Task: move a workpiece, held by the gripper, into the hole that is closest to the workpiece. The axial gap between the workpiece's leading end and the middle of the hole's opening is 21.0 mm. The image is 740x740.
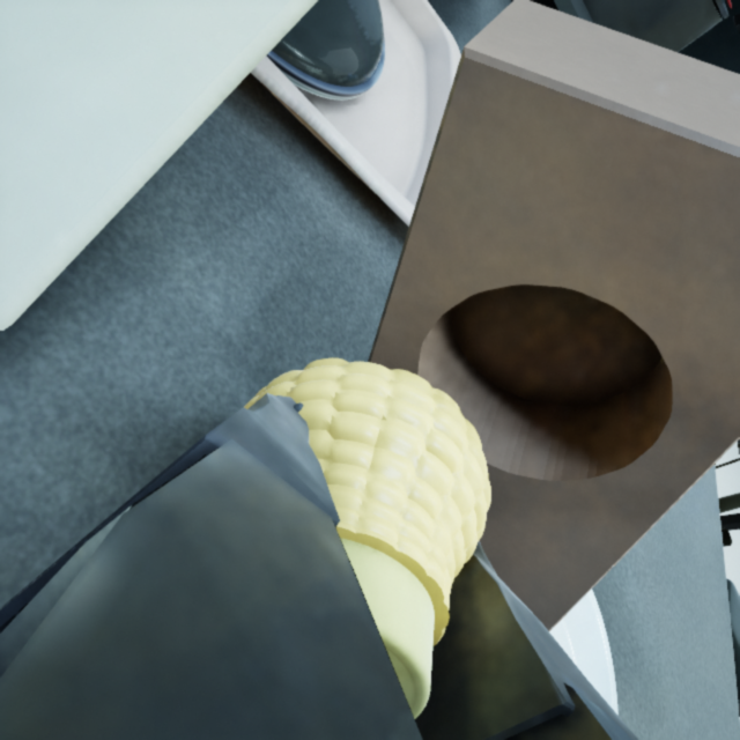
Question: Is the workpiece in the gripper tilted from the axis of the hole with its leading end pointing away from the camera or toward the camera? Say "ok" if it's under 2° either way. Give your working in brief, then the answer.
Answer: If it were straight, the workpiece would be seen about 51° from end-on
It's seen about 43° from end-on
Its rear end leans 51 - 43 = 8° toward the camera, so its leading end points away from the camera
Answer: away

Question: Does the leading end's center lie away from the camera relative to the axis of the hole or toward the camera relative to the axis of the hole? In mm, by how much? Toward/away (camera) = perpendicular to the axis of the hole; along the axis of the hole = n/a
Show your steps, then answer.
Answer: Leading end at [359, 458], hole at [536, 392]
Gap along the axis ≈ 21.0 mm
Pushed straight in, it lands at [402, 376]
Its miss has a component of 33.4 px away from the camera
Scale that way ≈ 4.36 px/mm
Offset = 33.4 / 4.36 = 7.7 mm
Answer: away, 7.7 mm

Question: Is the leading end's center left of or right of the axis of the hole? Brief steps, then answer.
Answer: Leading end at [359, 458], hole at [536, 392]
Gap along the axis ≈ 21.0 mm
Pushed straight in, it lands at [402, 376]
Its miss has a component of 130.3 px left
Scale that way ≈ 5.85 px/mm
Offset = 130.3 / 5.85 = 22.3 mm
Answer: left

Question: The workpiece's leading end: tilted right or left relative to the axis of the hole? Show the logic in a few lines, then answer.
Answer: Leading end at [359, 458]
10 mm back along its center line: [349, 505]
If it were straight, that would be at [334, 506]
The difference has a component of 13.8 px right
At about 6.93 px/mm, that's 13.8 / 6.93 = 2.0 mm
Its rear end leans asin(2.0 / 10) = 12° that way, so its leading end points left
Answer: left

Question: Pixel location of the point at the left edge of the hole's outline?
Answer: [420, 348]

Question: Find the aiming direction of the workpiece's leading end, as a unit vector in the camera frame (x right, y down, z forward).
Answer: [0.14, -0.56, 0.82]
